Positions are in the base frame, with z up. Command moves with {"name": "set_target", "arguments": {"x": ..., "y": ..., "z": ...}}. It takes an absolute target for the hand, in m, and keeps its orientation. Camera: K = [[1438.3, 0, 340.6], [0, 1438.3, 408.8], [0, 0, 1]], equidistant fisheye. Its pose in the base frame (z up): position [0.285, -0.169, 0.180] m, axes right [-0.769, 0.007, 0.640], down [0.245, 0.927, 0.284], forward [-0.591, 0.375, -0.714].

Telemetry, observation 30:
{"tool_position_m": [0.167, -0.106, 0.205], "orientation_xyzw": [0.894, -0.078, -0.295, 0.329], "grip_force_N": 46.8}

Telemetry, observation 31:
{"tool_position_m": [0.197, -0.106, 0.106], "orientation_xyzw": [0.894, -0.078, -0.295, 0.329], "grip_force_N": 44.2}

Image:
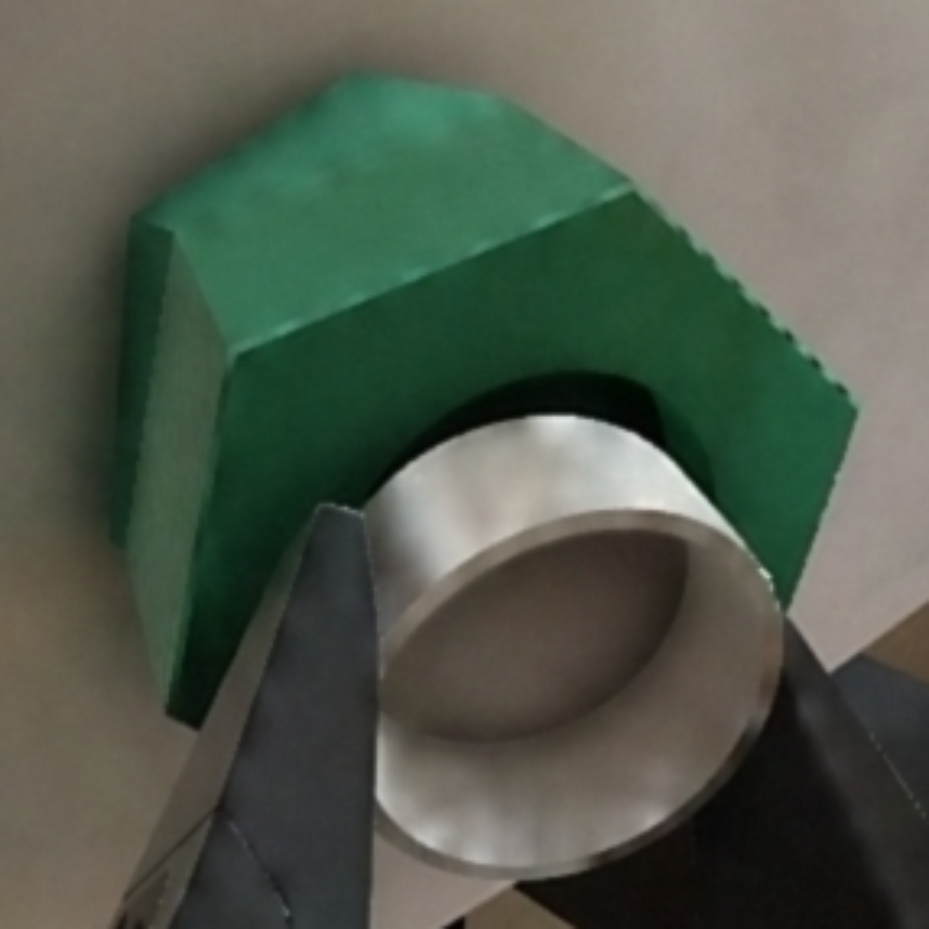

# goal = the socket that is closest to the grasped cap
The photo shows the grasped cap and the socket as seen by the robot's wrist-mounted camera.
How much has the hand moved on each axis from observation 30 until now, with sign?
[0.030, 0.000, -0.099]
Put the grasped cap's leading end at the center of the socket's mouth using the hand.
{"name": "set_target", "arguments": {"x": 0.192, "y": -0.106, "z": 0.104}}
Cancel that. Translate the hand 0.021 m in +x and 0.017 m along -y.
{"name": "set_target", "arguments": {"x": 0.218, "y": -0.123, "z": 0.106}}
